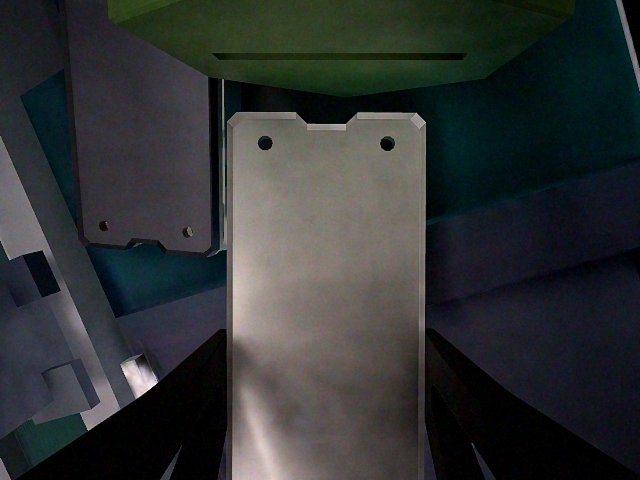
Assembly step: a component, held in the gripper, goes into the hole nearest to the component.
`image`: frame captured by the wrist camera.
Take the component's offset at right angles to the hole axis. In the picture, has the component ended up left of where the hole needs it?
Yes
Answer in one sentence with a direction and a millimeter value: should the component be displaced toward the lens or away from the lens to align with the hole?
It should be displaced 19.6 mm toward the lens.
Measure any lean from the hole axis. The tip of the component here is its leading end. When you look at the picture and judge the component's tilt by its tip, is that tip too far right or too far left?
The tip is too far left.
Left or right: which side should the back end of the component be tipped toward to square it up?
Left
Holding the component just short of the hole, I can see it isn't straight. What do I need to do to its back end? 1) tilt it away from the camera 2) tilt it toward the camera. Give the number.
1
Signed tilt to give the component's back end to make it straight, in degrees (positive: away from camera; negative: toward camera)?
+11°
